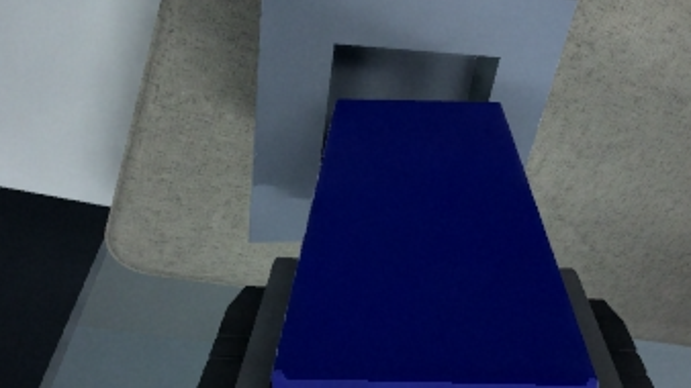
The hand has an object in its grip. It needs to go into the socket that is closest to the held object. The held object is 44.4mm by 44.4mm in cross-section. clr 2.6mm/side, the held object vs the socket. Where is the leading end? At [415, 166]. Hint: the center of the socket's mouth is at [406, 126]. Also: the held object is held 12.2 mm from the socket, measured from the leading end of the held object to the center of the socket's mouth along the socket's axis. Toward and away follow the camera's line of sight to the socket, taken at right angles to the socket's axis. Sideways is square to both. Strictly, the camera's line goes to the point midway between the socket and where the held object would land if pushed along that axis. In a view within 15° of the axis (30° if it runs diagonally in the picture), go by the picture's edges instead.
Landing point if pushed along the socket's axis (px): [406, 144]
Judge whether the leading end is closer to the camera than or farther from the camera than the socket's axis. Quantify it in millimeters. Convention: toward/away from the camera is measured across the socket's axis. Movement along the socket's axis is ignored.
Farther, 5.9 mm
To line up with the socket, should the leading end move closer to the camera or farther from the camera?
Closer
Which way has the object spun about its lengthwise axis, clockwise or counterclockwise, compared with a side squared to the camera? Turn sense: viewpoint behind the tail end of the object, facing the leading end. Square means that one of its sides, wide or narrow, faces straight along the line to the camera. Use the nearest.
Clockwise
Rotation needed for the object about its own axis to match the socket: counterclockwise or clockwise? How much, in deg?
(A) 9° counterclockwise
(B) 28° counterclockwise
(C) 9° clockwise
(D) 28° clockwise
C
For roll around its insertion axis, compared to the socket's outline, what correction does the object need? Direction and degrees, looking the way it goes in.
Clockwise 9°
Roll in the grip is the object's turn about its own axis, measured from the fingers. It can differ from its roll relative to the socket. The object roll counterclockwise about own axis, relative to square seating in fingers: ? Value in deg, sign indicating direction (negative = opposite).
1
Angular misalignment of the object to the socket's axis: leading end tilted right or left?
Right
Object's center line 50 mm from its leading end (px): [421, 315]
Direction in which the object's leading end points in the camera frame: [0.02, -0.47, 0.88]
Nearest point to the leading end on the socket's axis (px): [415, 147]
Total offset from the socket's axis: 6.3 mm
